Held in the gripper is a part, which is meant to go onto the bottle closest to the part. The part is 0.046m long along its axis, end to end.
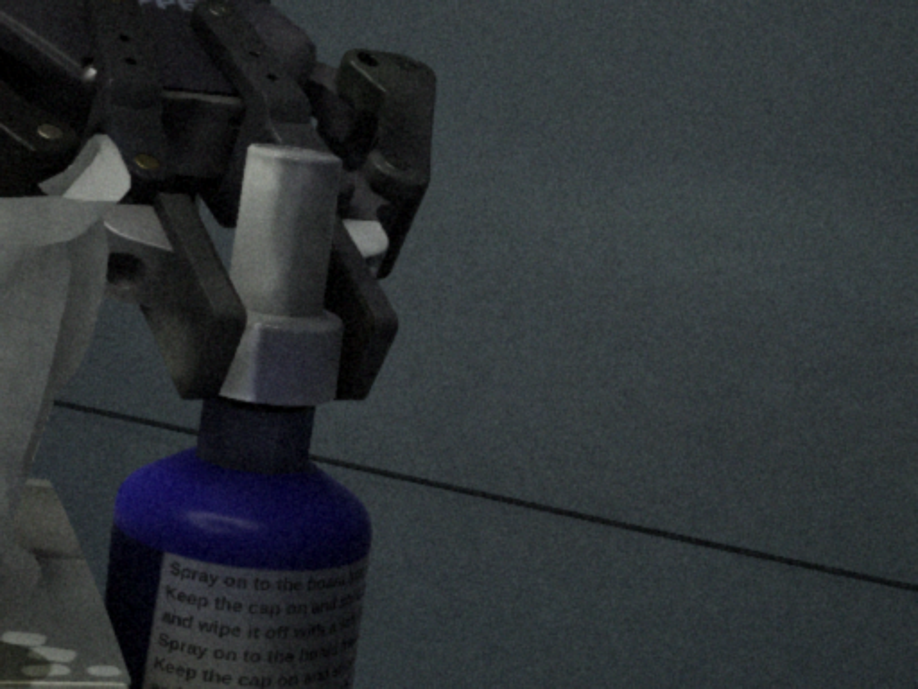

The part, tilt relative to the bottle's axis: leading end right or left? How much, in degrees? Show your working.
Leading end at (262, 386)
30 mm back along its center line: (284, 235)
If it were straight, that would be at (284, 234)
The difference has a component of 0.0 px left
At about 5.24 px/mm, that's 0.0 / 5.24 = 0.0 mm
Its upper end leans asin(0.0 / 30) = 0° that way
Final answer: 0°
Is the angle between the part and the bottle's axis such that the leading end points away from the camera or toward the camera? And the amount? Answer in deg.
2° away
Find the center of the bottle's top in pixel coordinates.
(260, 400)
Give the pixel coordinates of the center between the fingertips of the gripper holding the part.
(292, 365)
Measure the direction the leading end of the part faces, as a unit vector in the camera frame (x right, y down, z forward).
[-0.16, 0.97, 0.20]
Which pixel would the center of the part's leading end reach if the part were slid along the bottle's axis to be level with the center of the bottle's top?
(260, 400)
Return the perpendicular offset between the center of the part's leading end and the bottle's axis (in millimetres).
0.3
